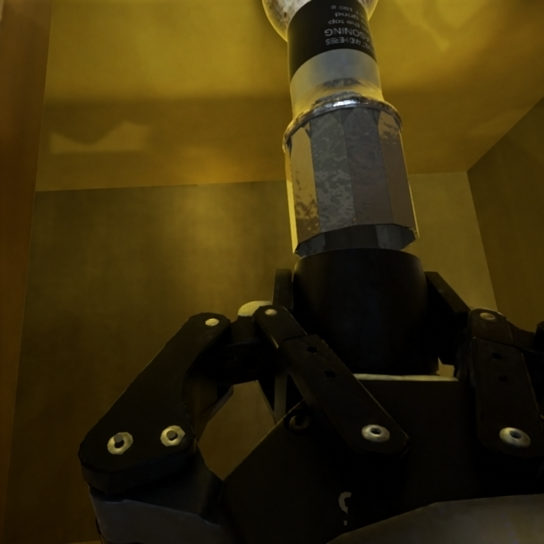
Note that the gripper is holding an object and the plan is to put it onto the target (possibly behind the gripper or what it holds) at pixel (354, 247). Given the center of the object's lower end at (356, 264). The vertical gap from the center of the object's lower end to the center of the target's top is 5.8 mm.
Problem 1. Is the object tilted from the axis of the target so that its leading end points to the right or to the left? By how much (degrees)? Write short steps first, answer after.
Leading end at (356, 264)
30 mm back along its center line: (358, 337)
If it were straight, that would be at (365, 337)
The difference has a component of 7.5 px to the left
At about 2.57 px/mm, that's 7.5 / 2.57 = 2.9 mm
Its back end leans asin(2.9 / 30) = 6° that way, so its leading end points to the right
Answer: Right, 6 degrees
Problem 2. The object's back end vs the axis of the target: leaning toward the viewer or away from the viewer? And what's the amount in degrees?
0 degrees
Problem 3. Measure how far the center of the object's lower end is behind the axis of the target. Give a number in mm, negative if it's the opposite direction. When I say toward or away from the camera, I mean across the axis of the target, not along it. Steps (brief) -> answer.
Leading end at (356, 264), target at (354, 247)
Gap along the axis ≈ 5.8 mm
Pushed straight on, it lands at (354, 251)
Its miss has a component of 4.4 px away from the viewer
Scale that way ≈ 0.71 px/mm
Offset = 4.4 / 0.71 = 6.2 mm
Answer: 6.2
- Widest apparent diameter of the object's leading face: 127 px
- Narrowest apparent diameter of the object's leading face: 31 px
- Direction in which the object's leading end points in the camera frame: [0.02, -0.97, 0.23]
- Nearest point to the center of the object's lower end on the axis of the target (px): (356, 260)
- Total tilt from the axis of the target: 6 degrees
